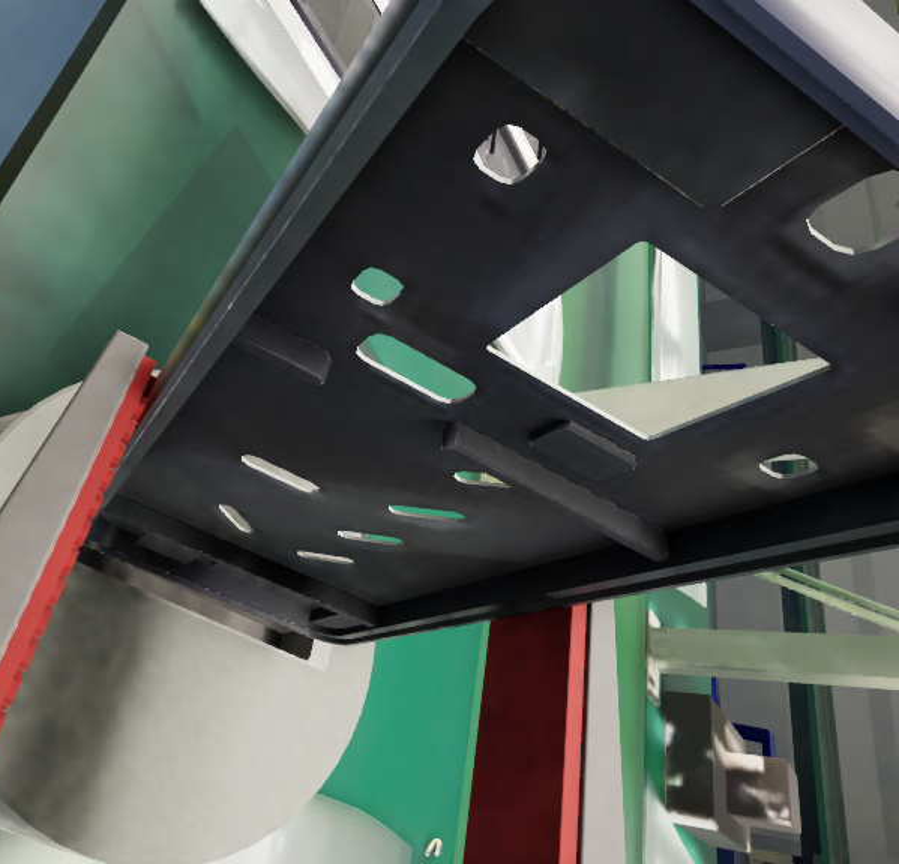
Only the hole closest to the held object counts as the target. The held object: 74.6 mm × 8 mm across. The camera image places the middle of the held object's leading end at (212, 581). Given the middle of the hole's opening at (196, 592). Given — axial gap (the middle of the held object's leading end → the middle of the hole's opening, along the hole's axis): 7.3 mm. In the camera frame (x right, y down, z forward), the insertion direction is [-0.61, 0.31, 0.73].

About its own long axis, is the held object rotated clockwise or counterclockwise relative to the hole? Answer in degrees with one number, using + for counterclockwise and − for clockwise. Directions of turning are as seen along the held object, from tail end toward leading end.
-1
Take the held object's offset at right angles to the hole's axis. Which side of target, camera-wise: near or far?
Far.
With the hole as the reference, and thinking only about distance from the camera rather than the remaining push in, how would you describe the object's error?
Further from the camera than the target
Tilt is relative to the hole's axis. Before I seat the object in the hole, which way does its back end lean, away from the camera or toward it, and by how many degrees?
Toward the camera, by 12 degrees.
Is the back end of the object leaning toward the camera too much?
Yes
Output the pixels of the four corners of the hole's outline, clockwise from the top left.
(66, 511), (316, 627), (309, 662), (49, 549)
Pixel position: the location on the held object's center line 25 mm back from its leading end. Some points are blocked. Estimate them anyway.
(247, 563)
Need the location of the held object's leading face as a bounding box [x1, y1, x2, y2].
[77, 513, 332, 644]
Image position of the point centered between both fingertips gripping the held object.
(363, 453)
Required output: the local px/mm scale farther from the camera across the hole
3.5
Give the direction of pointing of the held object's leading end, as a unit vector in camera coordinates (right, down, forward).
[-0.43, 0.32, 0.84]
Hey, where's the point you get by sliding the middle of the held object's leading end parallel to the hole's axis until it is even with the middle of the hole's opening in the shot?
(198, 585)
